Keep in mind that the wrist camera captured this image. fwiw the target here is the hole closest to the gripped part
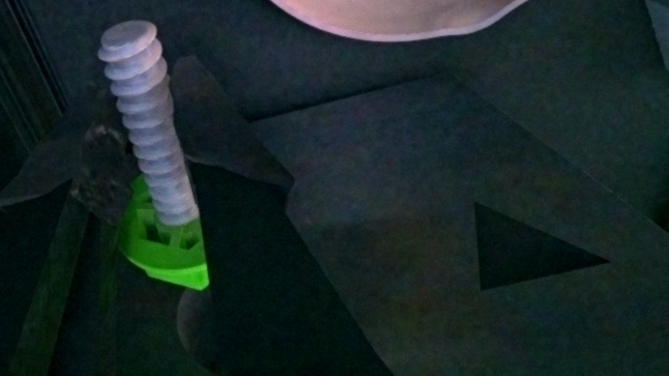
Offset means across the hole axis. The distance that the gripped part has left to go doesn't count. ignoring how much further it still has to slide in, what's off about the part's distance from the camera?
it's too far

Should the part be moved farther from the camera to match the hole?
No

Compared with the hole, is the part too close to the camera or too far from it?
Too far

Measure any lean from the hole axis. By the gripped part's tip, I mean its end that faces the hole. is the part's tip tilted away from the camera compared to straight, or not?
yes

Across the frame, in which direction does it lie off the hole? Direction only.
left

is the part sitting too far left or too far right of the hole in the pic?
too far left
